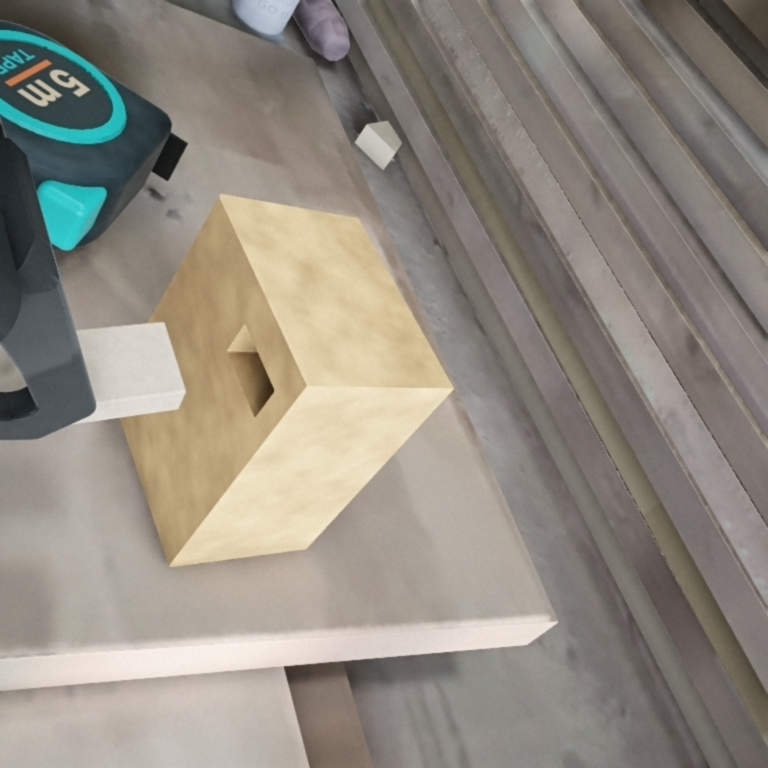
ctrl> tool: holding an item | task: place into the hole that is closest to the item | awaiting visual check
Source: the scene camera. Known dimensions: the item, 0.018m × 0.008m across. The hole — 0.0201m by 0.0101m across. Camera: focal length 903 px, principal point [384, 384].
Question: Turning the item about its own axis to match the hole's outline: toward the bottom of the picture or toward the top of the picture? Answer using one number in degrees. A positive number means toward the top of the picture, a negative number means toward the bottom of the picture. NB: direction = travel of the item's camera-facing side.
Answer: 7
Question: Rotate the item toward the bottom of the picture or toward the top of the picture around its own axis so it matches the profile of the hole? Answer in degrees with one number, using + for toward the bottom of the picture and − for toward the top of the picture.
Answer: -7
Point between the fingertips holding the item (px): [48, 381]
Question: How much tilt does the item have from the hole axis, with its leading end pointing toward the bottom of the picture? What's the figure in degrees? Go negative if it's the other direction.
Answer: -8
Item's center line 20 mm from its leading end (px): [77, 376]
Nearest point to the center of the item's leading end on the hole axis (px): [173, 368]
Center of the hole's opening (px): [249, 370]
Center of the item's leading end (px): [171, 365]
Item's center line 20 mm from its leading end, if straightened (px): [82, 362]
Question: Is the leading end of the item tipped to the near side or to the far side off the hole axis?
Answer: Near side
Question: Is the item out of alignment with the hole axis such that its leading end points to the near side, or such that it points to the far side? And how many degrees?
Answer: 11 degrees to the near side
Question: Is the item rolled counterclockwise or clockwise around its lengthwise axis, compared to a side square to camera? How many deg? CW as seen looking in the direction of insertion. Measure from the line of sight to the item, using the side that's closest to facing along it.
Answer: 30 degrees counterclockwise
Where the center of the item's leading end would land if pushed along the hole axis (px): [248, 367]
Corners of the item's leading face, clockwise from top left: [164, 320], [187, 391], [179, 410], [157, 340]
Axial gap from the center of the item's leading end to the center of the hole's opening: 19.7 mm
